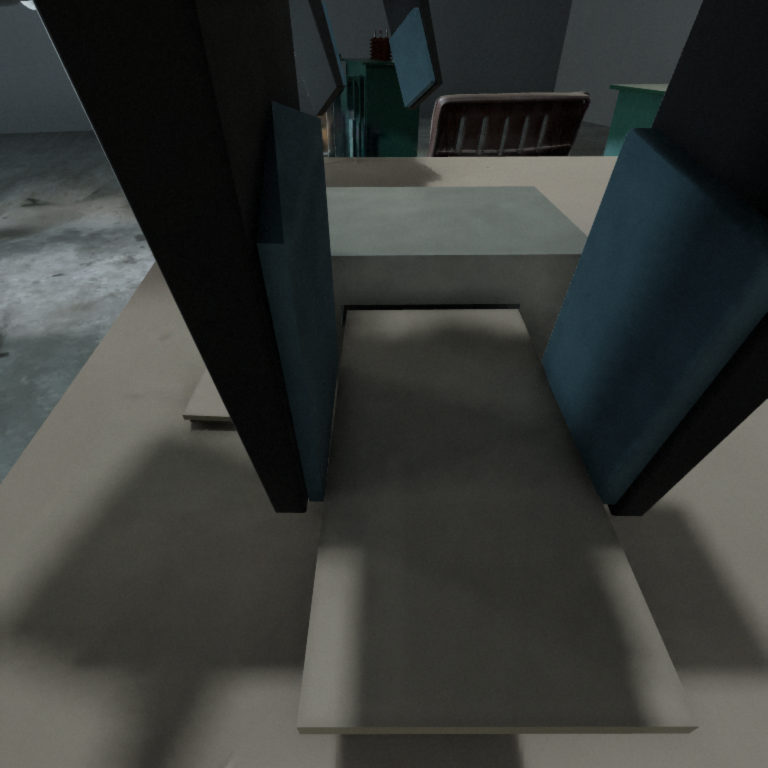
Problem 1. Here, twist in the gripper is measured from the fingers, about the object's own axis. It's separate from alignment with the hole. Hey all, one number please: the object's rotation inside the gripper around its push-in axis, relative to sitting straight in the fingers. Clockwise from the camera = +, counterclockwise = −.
-2°
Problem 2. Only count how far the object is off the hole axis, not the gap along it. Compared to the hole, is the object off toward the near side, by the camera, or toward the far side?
Toward the near side, 1.8 mm.
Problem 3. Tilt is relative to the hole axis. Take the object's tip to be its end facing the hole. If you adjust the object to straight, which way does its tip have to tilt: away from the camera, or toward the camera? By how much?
Away from the camera, 2 degrees
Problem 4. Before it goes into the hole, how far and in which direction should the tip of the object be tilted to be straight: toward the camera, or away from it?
2° away from the camera
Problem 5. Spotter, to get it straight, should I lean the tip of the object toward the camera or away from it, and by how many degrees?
Away from the camera, 2°
